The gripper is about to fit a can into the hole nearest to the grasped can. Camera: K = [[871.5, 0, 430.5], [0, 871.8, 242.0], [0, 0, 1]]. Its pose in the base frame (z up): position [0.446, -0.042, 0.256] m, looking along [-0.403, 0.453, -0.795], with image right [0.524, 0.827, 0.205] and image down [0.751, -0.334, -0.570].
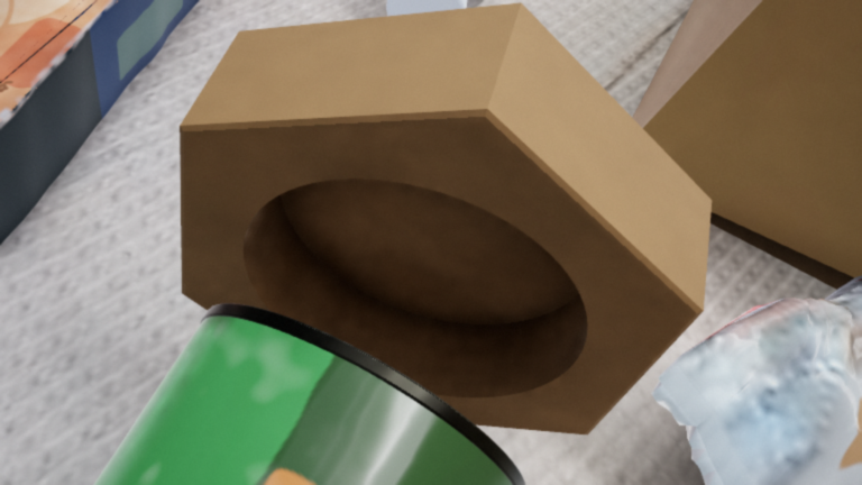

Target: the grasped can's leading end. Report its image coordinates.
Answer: (362, 408)

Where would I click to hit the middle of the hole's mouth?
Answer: (410, 303)

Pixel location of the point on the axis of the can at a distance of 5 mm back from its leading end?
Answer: (349, 431)

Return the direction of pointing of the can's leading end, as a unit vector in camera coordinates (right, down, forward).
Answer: [0.46, -0.78, 0.42]

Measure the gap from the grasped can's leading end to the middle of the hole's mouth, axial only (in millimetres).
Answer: 27.5 mm

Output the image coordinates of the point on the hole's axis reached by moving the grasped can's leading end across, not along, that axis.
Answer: (372, 417)

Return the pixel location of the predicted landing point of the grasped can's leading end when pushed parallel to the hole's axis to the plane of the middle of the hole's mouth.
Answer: (401, 293)

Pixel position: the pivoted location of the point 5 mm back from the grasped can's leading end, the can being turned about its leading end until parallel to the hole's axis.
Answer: (354, 431)

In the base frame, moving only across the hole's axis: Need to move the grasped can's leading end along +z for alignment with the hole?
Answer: no

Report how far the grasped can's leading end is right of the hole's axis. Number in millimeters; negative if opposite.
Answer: -2.4

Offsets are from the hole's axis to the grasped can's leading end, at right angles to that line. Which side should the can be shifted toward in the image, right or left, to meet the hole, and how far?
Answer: Right, 2.4 mm

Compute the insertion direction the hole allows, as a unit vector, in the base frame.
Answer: [-0.68, 0.73, 0.00]

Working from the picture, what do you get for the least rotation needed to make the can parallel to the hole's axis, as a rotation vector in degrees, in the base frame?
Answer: [-9, -8, 11]

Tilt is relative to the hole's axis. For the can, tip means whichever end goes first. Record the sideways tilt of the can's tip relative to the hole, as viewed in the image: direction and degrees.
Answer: Right, 11°

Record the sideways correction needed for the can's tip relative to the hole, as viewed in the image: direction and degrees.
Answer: Left, 11°

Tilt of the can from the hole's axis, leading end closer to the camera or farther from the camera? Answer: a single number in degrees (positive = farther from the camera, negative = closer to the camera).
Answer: -12

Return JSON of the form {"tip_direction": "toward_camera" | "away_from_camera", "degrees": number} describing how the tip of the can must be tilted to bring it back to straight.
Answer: {"tip_direction": "away_from_camera", "degrees": 12}

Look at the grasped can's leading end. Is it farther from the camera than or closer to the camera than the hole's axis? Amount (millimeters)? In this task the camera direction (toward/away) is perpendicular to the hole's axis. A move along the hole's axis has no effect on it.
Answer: closer, 2.4 mm

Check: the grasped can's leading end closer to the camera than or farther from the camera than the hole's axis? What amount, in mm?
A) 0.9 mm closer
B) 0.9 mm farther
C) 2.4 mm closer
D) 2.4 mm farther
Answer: C
